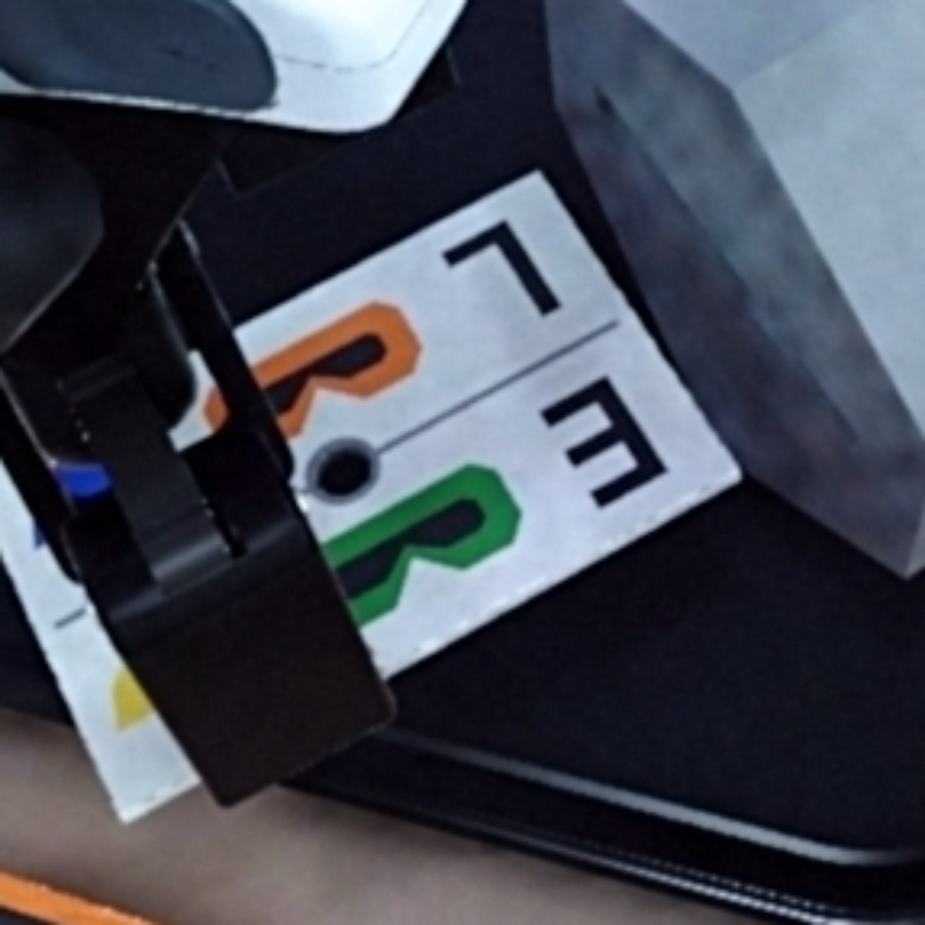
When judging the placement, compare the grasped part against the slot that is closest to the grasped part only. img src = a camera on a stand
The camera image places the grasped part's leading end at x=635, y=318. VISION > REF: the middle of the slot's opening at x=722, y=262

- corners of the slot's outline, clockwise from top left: x=593, y=79, x=859, y=437, x=856, y=453, x=595, y=101
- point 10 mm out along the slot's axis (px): x=672, y=293
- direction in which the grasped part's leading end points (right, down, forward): [0.87, -0.46, 0.18]
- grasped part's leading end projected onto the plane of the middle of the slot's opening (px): x=710, y=271
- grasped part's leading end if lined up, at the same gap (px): x=645, y=310

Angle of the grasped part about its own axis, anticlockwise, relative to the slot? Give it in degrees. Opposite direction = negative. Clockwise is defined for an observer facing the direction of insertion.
13.4

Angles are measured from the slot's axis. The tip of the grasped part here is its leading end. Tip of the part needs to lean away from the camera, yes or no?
Yes

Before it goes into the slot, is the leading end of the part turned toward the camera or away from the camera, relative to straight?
toward

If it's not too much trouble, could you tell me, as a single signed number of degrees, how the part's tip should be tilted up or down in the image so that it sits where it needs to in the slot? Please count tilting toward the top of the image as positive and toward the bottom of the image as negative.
+3.6°

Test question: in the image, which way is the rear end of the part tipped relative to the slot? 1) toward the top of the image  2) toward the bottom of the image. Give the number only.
1

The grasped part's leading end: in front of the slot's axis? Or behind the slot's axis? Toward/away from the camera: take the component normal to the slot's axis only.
behind
